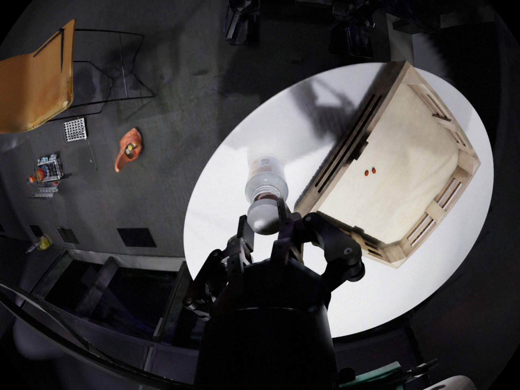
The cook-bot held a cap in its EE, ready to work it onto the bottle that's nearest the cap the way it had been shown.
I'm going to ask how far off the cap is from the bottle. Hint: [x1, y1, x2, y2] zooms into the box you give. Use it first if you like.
[210, 170, 310, 270]
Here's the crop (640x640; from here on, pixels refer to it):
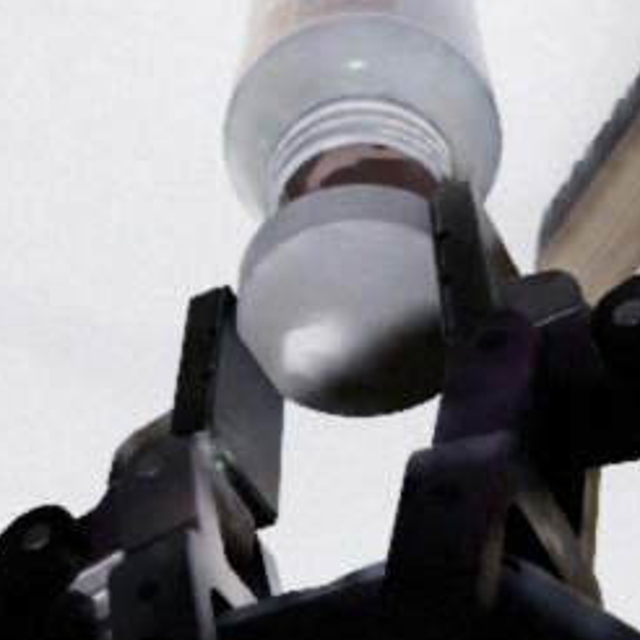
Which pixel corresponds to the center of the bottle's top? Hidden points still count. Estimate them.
(362, 217)
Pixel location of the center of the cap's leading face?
(360, 286)
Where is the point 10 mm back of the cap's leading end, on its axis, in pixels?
(361, 323)
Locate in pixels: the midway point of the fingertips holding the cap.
(355, 282)
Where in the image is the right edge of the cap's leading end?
(481, 284)
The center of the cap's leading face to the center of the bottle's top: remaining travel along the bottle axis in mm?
27 mm
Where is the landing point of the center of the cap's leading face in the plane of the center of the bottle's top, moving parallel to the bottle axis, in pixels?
(360, 201)
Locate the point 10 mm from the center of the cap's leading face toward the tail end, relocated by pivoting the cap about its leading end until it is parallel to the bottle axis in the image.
(359, 322)
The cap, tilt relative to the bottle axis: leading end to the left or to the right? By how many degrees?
1 degree left
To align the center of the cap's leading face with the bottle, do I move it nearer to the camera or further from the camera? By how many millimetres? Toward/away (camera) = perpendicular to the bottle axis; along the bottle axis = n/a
3 mm further
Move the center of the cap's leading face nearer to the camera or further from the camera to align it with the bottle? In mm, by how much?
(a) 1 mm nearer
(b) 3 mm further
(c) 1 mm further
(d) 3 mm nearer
b
